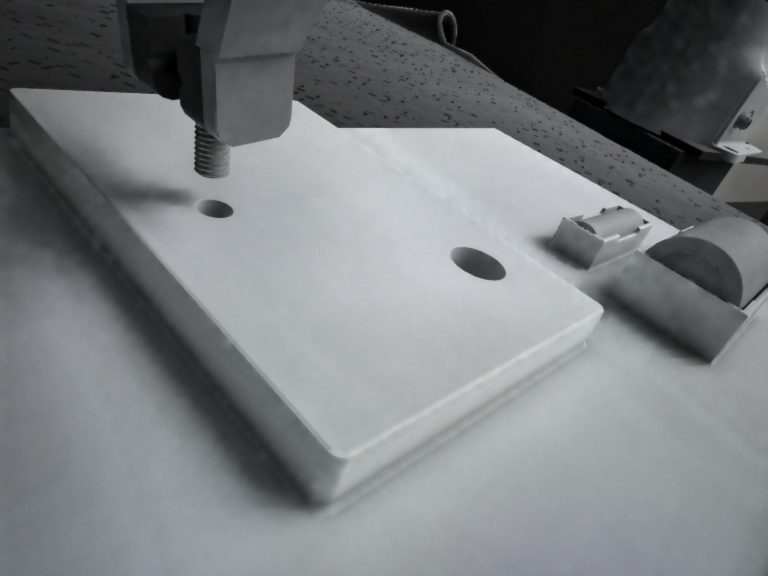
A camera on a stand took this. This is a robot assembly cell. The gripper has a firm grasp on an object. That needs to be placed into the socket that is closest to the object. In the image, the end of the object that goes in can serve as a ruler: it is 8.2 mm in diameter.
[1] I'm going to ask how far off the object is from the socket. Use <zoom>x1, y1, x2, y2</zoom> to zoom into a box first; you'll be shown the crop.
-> <zoom>150, 100, 280, 230</zoom>
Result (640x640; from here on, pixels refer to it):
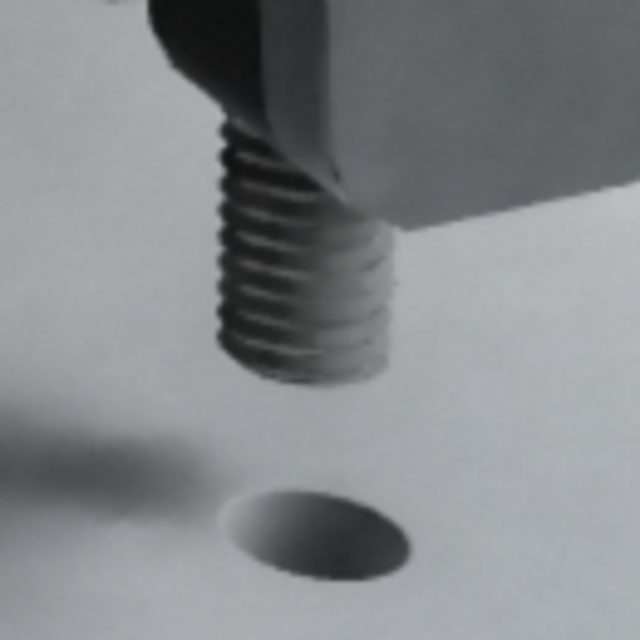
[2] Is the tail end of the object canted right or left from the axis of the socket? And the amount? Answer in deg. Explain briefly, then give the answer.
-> Leading end at (304, 353)
10 mm back along its center line: (309, 157)
If it were straight, that would be at (333, 161)
The difference has a component of 24.0 px left
At about 22.36 px/mm, that's 24.0 / 22.36 = 1.1 mm
Its tail end leans asin(1.1 / 10) = 6° that way, so its leading end points right
Final answer: Left, 6°
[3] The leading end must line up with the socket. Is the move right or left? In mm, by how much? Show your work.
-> Leading end at (304, 353), socket at (316, 532)
Gap along the axis ≈ 8.5 mm
Pushed straight in, it lands at (281, 504)
Its miss has a component of 39.2 px left
Scale that way ≈ 20.78 px/mm
Offset = 39.2 / 20.78 = 1.9 mm
Final answer: Right, 1.9 mm
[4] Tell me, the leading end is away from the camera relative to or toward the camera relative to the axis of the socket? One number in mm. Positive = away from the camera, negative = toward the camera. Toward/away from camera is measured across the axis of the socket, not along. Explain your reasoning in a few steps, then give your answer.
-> Leading end at (304, 353), socket at (316, 532)
Gap along the axis ≈ 8.5 mm
Pushed straight in, it lands at (281, 504)
Its miss has a component of 20.5 px away from the camera
Scale that way ≈ 9.2 px/mm
Offset = 20.5 / 9.2 = 2.2 mm
Final answer: 2.2
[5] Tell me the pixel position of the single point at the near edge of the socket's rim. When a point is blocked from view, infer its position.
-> (310, 575)
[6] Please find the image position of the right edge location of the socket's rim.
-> (408, 549)
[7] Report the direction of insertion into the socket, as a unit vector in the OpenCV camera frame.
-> [-0.30, 0.80, 0.52]
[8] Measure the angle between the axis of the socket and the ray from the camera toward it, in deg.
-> 62°
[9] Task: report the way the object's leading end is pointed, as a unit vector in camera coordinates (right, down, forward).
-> [-0.20, 0.81, 0.55]
